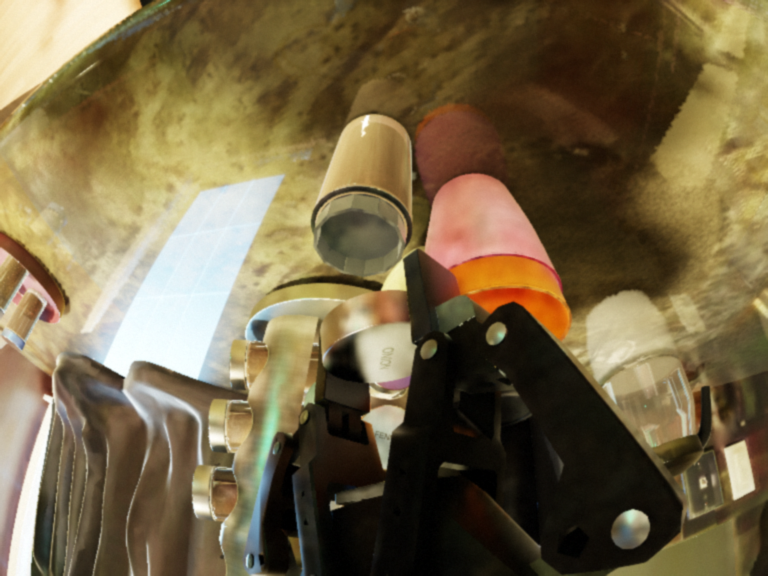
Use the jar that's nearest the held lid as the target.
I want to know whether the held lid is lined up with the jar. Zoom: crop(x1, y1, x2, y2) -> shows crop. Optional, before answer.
crop(260, 170, 500, 410)
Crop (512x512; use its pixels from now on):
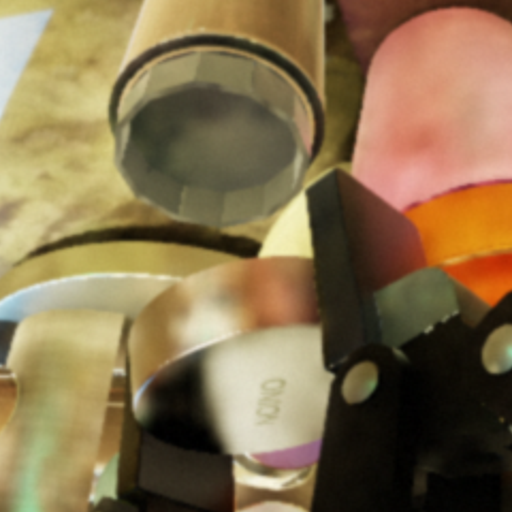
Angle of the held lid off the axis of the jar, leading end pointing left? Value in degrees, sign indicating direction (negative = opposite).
+12
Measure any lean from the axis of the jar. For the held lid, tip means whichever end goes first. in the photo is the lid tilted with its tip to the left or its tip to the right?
left
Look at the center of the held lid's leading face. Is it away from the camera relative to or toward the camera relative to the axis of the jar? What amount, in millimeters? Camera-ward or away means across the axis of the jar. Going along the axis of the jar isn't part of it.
away, 8.8 mm
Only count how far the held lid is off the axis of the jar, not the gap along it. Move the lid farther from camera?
No
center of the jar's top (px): (209, 160)
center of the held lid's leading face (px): (257, 335)
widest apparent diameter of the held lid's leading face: 256 px
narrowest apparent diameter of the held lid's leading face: 136 px
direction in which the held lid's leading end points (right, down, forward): [-0.16, -0.77, 0.62]
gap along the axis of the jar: 32.0 mm
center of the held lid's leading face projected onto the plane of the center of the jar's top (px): (267, 199)
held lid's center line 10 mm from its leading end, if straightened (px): (253, 386)
